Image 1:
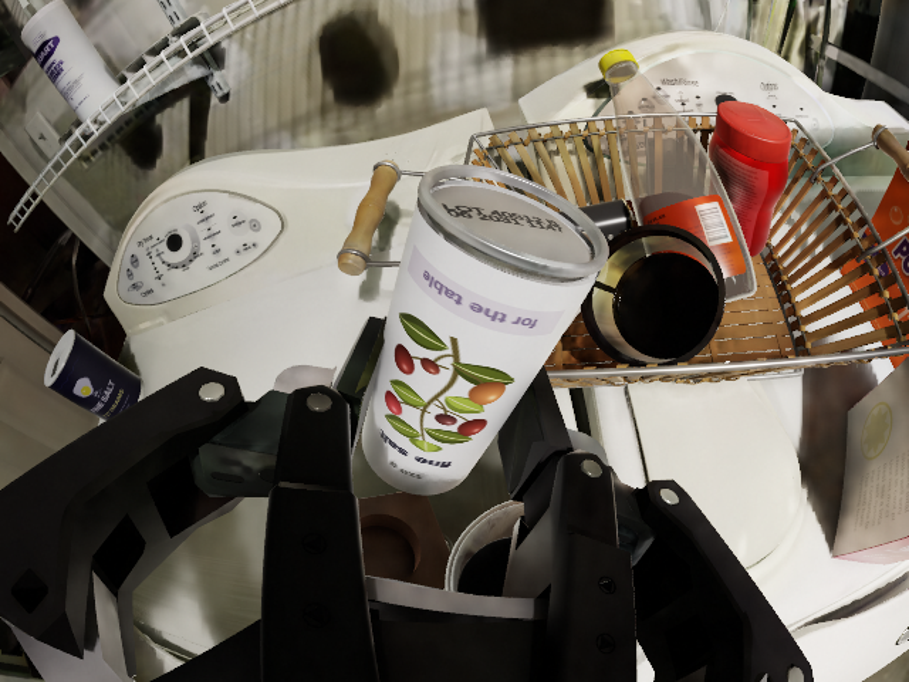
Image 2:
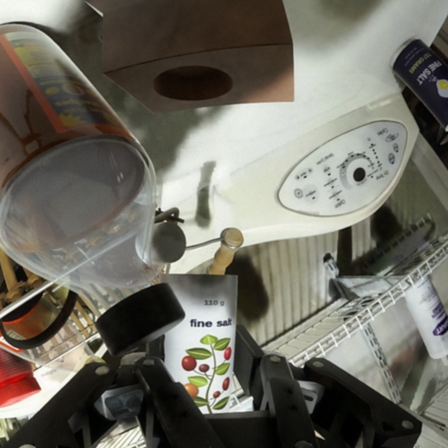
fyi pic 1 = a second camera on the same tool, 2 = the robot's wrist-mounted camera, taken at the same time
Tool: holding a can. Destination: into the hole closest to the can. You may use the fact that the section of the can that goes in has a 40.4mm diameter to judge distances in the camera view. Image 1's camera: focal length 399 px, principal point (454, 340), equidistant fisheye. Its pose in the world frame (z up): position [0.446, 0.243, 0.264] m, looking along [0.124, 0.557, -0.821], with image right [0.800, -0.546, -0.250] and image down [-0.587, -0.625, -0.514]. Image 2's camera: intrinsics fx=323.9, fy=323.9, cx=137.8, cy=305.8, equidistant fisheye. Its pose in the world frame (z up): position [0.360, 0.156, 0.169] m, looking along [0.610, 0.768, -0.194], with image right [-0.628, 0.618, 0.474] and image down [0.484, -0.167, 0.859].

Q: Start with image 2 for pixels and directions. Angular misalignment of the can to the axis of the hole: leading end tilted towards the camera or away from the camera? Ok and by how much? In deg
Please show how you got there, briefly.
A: Leading end at (198, 274)
50 mm back along its center line: (195, 368)
If it were straight, that would be at (196, 365)
The difference has a component of 3.3 px towards the camera
At about 0.69 px/mm, that's 3.3 / 0.69 = 4.8 mm
Its back end leans asin(4.8 / 50) = 6° that way, so its leading end points away from the camera
Final answer: away, 6°

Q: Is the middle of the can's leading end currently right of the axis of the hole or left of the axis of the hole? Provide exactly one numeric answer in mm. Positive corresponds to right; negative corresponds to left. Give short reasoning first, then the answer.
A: Leading end at (198, 274), hole at (192, 84)
Gap along the axis ≈ 103.4 mm
Pushed straight in, it lands at (191, 85)
Its miss has a component of 1.0 px left
Scale that way ≈ 1.86 px/mm
Offset = 1.0 / 1.86 = 0.5 mm
Final answer: -0.5
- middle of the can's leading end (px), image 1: (419, 442)
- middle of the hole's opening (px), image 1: (382, 547)
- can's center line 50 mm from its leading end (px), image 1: (462, 343)
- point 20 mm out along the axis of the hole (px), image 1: (386, 534)
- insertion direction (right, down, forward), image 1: [-0.26, 0.76, 0.60]
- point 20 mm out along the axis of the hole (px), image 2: (195, 117)
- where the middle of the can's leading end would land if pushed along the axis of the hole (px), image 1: (383, 547)
